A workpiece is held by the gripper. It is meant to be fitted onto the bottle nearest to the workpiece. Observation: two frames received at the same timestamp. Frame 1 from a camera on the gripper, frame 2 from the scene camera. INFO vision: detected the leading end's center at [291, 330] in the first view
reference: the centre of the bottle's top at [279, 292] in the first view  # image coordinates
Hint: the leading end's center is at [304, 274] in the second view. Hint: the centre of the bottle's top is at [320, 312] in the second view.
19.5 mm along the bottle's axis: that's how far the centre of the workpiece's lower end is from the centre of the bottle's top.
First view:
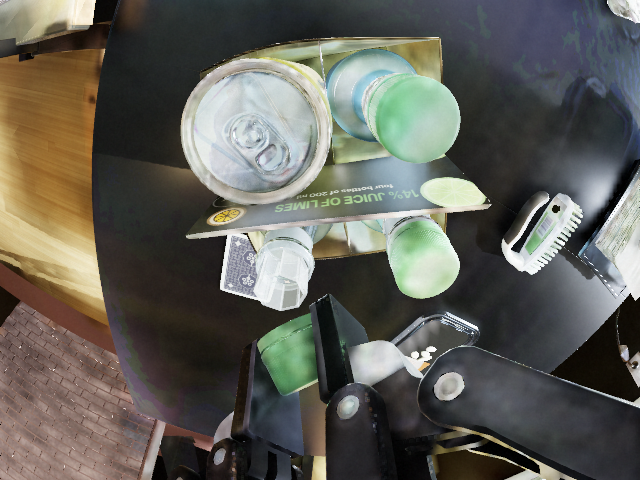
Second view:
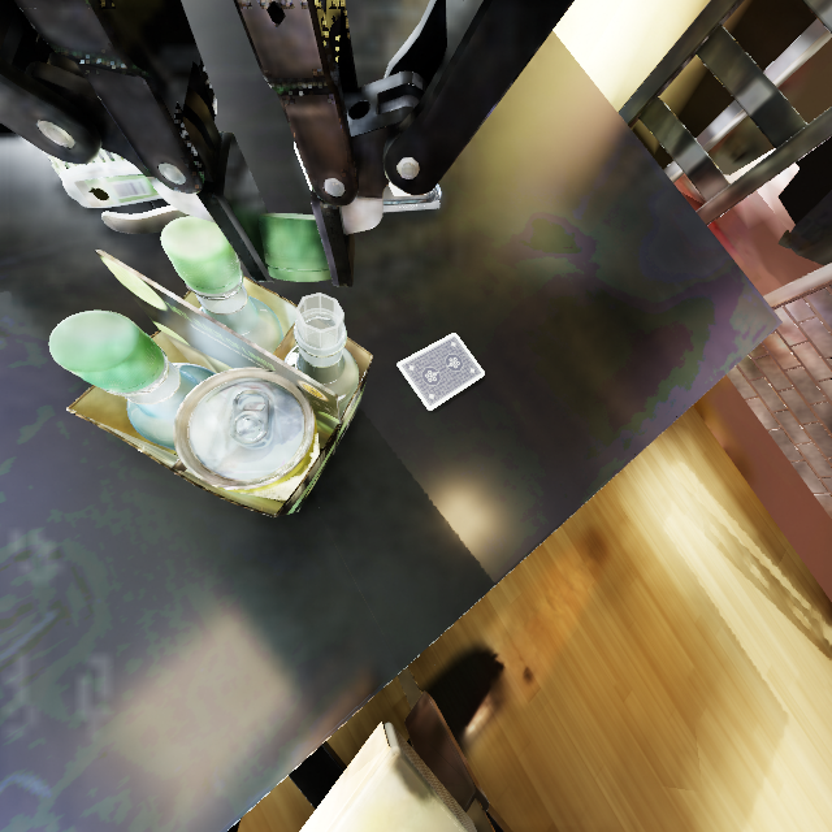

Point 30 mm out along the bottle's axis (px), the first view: [269, 358]
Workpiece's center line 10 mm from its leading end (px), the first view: [305, 357]
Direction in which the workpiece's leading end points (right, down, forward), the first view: [-0.46, -0.77, 0.44]
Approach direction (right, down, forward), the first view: [0.01, -0.56, 0.83]
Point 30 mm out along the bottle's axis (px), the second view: [319, 261]
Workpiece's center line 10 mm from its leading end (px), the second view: [299, 244]
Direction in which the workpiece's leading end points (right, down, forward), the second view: [-0.07, 0.80, 0.59]
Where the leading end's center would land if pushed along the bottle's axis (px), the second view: [306, 305]
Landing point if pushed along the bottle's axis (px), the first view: [295, 290]

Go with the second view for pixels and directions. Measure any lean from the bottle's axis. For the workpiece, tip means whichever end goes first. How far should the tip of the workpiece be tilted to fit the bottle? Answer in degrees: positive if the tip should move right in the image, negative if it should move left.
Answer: -4°

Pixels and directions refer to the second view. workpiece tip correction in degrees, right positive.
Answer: -4

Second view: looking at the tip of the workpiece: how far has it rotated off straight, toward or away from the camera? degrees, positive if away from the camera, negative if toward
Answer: -38°

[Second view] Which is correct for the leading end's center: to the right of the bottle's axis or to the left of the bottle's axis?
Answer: Left

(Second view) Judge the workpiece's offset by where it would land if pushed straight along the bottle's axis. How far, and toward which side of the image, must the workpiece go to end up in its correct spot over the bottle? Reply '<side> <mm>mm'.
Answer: right 5.6mm

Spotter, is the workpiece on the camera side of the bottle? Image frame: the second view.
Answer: No

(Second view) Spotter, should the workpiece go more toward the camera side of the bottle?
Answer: Yes
